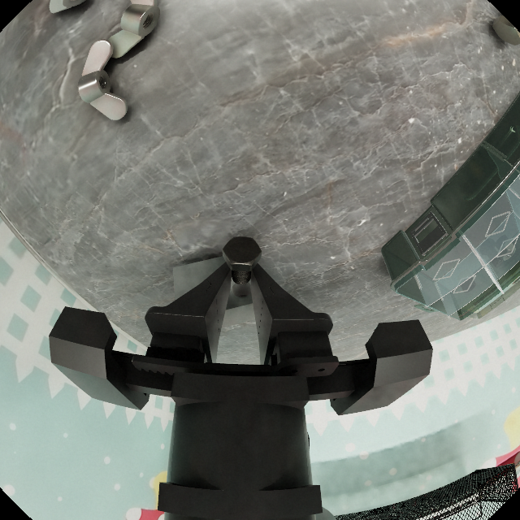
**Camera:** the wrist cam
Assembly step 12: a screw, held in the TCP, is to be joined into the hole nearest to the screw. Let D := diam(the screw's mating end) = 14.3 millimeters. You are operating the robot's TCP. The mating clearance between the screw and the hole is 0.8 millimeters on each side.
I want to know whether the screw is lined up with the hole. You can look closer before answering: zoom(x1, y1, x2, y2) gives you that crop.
zoom(200, 230, 300, 330)
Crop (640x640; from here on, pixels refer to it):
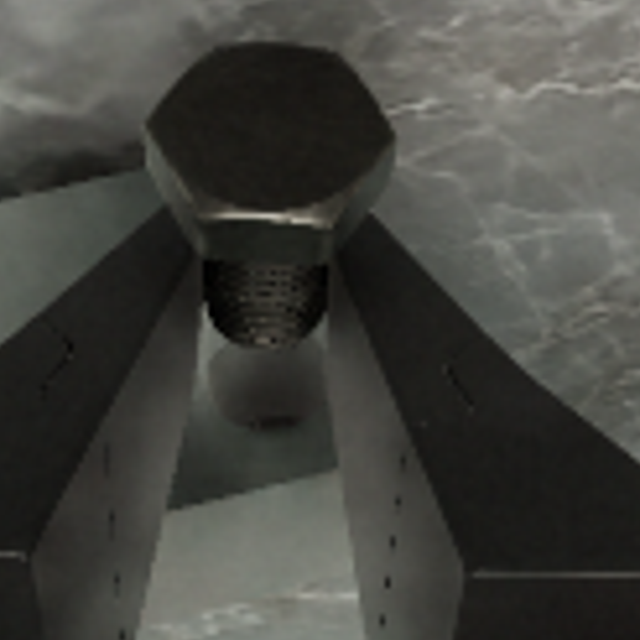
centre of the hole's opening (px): (269, 377)
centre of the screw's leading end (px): (265, 305)
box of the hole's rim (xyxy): [205, 326, 333, 430]
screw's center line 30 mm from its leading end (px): (270, 147)
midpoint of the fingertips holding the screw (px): (279, 228)
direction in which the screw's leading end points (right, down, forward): [-0.08, 0.58, 0.81]
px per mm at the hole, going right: 8.1
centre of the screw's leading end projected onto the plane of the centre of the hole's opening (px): (273, 382)
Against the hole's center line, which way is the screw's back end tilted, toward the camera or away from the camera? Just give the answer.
toward
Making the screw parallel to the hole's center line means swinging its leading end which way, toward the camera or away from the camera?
toward
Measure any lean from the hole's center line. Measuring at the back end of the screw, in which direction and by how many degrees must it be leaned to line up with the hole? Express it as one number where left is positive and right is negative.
+4°
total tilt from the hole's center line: 9°
